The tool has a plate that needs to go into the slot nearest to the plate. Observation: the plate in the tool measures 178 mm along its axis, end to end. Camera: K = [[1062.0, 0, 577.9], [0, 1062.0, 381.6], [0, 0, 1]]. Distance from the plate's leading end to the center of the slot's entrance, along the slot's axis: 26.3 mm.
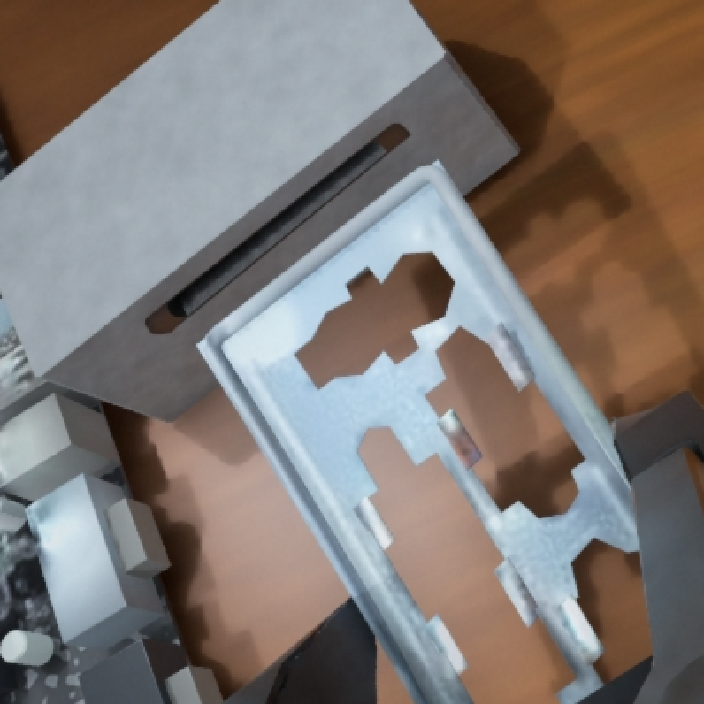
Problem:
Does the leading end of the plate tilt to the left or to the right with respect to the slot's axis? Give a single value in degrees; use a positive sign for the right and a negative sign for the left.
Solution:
-2
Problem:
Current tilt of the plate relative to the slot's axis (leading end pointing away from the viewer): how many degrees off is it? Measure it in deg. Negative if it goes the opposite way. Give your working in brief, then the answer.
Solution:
If it were straight, the plate would be seen about 53° from end-on
It's seen about 67° from end-on
Its rear end leans 67 - 53 = 14° away from the viewer, so its leading end points toward the viewer
Final answer: -14
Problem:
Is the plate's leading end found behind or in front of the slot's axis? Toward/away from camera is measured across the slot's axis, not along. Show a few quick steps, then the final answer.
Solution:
Leading end at [310, 248], slot at [273, 230]
Gap along the axis ≈ 26.3 mm
Pushed straight in, it lands at [247, 139]
Its miss has a component of 93.0 px toward the viewer
Scale that way ≈ 3.72 px/mm
Offset = 93.0 / 3.72 = 25.0 mm
Final answer: In front
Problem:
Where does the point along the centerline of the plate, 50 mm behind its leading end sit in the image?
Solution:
[474, 506]
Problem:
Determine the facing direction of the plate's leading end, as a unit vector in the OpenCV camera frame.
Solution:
[-0.55, -0.82, 0.17]
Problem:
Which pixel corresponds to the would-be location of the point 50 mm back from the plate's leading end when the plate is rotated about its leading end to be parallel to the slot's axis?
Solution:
[455, 495]
